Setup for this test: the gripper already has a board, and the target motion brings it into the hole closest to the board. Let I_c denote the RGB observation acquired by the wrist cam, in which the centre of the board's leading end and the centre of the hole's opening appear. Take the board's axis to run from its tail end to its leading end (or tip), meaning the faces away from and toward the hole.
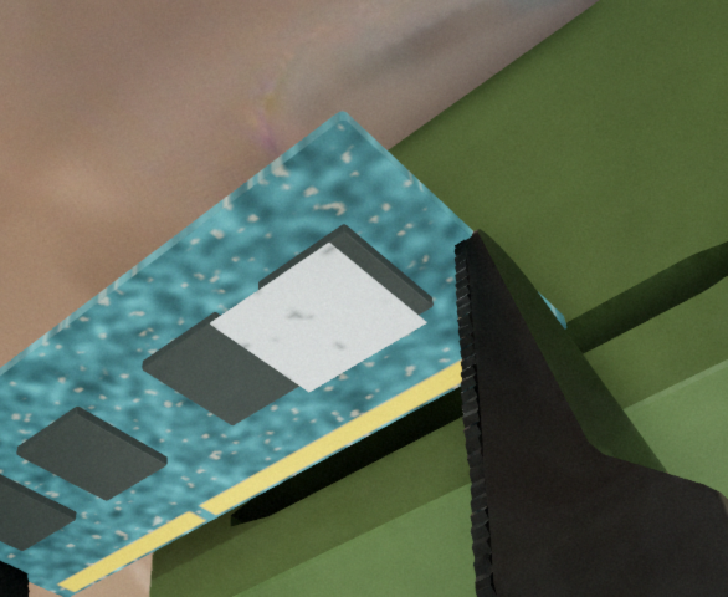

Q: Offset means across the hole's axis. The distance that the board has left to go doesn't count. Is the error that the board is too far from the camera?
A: Yes
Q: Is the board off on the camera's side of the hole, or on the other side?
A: the other side
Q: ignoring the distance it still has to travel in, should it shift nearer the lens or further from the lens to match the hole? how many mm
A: nearer the lens, 2 mm
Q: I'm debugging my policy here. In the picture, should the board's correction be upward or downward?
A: Upward
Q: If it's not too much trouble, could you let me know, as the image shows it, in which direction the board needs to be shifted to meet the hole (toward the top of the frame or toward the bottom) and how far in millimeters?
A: Toward the top of the frame, 18 mm
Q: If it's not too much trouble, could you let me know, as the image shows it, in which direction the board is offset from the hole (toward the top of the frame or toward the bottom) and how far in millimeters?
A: Toward the bottom of the frame, 18 mm
